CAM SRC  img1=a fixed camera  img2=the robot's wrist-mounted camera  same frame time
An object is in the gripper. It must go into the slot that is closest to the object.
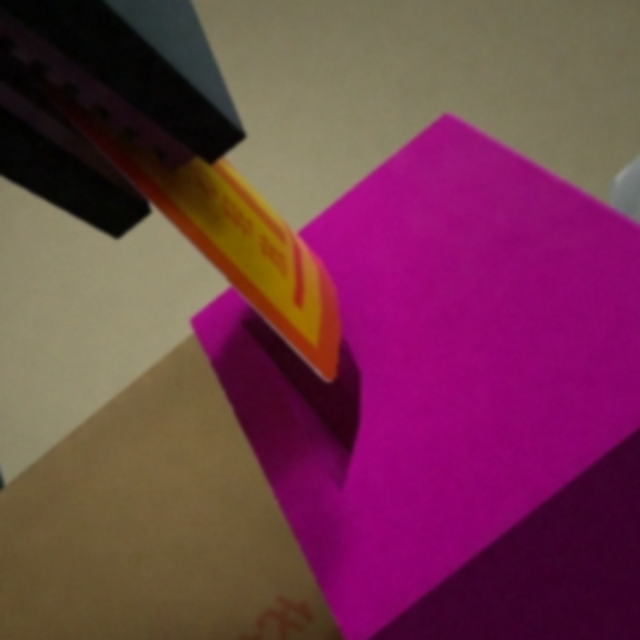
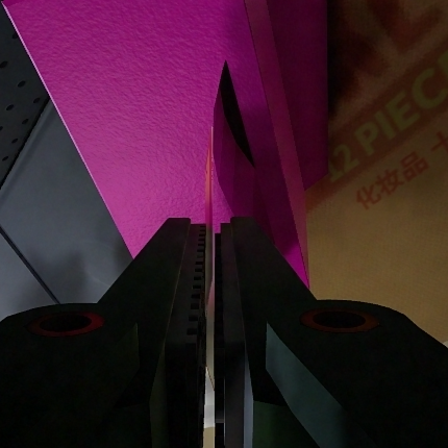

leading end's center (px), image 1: [297, 282]
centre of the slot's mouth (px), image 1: [315, 368]
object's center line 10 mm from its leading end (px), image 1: [242, 224]
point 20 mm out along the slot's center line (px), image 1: [207, 238]
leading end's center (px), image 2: [228, 227]
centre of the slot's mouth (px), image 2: [237, 178]
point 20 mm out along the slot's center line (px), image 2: [234, 232]
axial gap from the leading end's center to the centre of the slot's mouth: 6 mm
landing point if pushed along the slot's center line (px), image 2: [229, 211]
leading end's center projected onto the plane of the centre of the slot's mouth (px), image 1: [328, 320]
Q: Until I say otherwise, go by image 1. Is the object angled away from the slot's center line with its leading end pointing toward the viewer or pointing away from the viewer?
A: away
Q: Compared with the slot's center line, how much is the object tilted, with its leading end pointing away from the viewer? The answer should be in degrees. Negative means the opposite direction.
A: 2
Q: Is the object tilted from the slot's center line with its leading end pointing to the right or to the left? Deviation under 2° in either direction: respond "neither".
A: right
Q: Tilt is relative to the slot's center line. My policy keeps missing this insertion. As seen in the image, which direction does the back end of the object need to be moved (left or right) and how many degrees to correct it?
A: Right, 4 degrees
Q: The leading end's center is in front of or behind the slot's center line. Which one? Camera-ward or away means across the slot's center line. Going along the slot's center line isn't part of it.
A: behind
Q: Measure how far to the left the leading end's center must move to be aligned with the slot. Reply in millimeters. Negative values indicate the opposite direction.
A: 5
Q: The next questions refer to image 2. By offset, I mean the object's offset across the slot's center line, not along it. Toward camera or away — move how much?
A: 10 mm toward the camera.
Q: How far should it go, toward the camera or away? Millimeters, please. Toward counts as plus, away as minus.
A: +10 mm
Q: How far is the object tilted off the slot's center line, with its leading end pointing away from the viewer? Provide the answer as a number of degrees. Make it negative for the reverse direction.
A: 4
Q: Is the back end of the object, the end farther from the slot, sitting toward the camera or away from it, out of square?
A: Toward the camera
